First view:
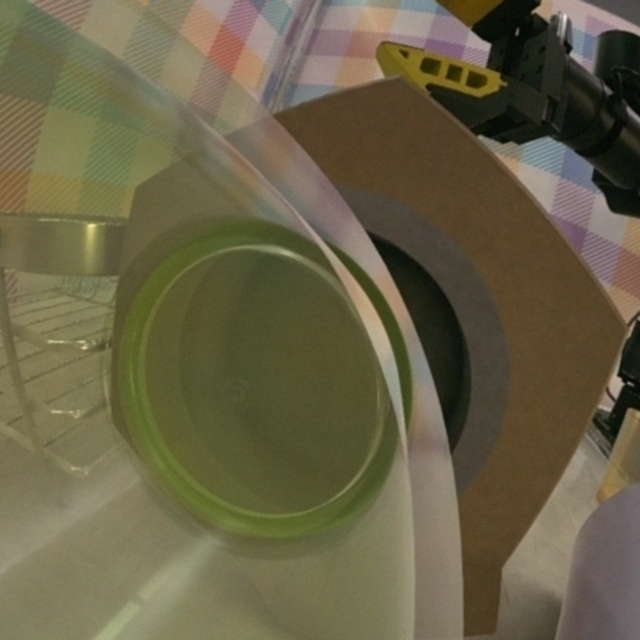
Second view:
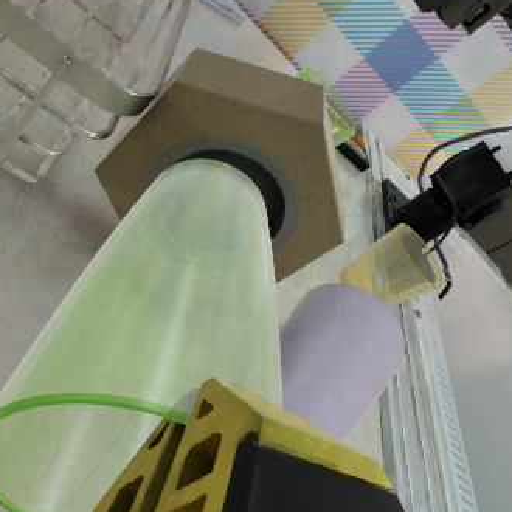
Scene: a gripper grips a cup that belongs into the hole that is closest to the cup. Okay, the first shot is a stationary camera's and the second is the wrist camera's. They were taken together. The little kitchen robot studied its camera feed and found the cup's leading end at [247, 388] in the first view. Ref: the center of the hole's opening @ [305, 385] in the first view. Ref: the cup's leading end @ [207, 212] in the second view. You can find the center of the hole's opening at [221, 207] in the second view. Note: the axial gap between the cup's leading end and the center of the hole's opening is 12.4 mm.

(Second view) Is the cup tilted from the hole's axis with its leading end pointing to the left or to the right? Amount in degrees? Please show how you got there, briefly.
Leading end at [207, 212]
50 mm back along its center line: [188, 277]
If it were straight, that would be at [185, 282]
The difference has a component of 1.9 px to the right
At about 2.44 px/mm, that's 1.9 / 2.44 = 0.8 mm
Its back end leans asin(0.8 / 50) = 1° that way, so its leading end points to the left
Answer: Left, 1 deg
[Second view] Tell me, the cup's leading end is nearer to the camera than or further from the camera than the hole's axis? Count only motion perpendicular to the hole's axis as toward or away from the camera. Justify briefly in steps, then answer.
The second view: leading end at [207, 212], hole at [221, 207]
The first view: leading end at [247, 388], hole at [305, 385]
Let g be the gap along the axis, d the offset away from the second view's camera, and s the offset to the right in the second view
s ≈ -6.0 mm
In the second view it looks 4.2 mm out along the axis: 0.59 g + 0.8 d + 0.02 s = 4.2
In the first view it looks -6.2 mm across the axis (down is positive): 0.89 d + 0.46 s = -6.2
Solving: g = 12.6 mm, d = -3.9 mm
Answer: Nearer
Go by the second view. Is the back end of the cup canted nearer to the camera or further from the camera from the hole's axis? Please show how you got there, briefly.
Leading end at [207, 212]
50 mm back along its center line: [188, 277]
If it were straight, that would be at [185, 282]
The difference has a component of 5.2 px nearer to the camera
At about 1.7 px/mm, that's 5.2 / 1.7 = 3.1 mm
Its back end leans asin(3.1 / 50) = 4° that way, so its leading end points further from the camera
Answer: Nearer
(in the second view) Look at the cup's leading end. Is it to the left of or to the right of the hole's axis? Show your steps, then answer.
Leading end at [207, 212], hole at [221, 207]
Gap along the axis ≈ 12.4 mm
Pushed straight in, it lands at [211, 197]
Its miss has a component of 11.7 px to the left
Scale that way ≈ 1.96 px/mm
Offset = 11.7 / 1.96 = 6.0 mm
Answer: Left
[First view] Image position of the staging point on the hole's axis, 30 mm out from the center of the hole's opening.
[230, 447]
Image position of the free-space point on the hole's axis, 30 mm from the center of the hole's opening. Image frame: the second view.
[210, 243]
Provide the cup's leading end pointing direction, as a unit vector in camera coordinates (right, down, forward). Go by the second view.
[0.11, -0.61, 0.79]
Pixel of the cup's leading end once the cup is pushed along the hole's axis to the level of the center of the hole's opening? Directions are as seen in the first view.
[275, 371]
